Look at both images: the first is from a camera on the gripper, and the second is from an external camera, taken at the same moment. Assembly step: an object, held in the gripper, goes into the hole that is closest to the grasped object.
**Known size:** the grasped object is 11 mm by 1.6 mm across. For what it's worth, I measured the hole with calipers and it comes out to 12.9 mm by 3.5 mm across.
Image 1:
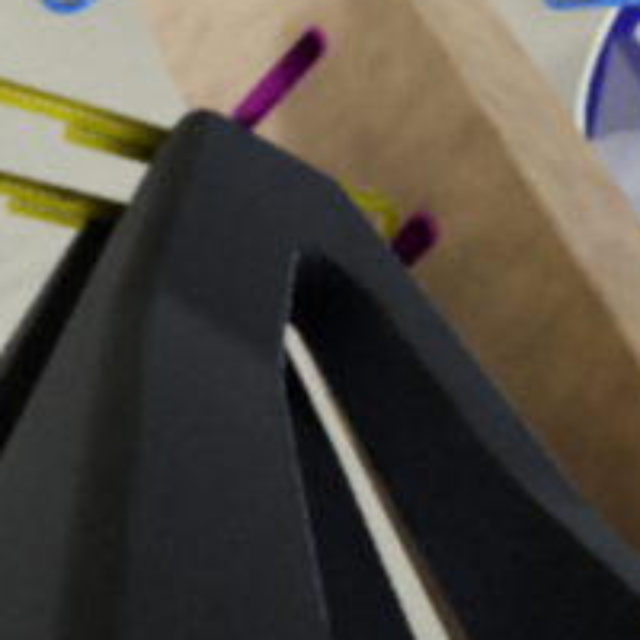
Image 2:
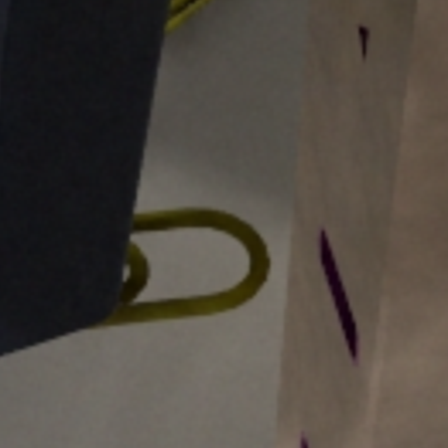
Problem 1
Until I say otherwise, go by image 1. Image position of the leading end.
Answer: (379, 248)
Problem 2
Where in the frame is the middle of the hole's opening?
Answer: (379, 271)
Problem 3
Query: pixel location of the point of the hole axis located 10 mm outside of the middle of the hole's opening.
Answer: (304, 250)
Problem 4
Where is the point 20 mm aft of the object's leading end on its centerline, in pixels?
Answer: (207, 203)
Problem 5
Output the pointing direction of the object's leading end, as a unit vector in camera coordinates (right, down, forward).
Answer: [0.67, 0.18, 0.72]
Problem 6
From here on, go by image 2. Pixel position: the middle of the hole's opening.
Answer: (338, 292)
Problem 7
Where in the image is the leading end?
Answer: (268, 253)
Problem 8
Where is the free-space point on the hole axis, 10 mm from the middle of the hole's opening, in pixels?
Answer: (210, 305)
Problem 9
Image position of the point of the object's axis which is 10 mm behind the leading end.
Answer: (140, 266)
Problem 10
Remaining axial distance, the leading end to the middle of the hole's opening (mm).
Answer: 5 mm
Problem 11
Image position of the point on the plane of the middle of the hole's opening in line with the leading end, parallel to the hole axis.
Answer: (329, 247)
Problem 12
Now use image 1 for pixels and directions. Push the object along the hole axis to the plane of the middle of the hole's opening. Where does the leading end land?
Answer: (414, 259)
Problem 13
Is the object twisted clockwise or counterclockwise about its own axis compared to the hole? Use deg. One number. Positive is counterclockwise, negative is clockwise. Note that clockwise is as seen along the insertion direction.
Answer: -4
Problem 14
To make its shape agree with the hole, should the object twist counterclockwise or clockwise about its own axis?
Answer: counterclockwise
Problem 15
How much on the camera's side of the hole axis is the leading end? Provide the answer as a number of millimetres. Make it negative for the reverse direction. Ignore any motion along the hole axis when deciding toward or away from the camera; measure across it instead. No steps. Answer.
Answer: 3
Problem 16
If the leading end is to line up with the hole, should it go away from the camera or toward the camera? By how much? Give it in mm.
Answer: 3 mm away
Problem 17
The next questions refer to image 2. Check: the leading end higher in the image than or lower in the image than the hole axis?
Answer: higher
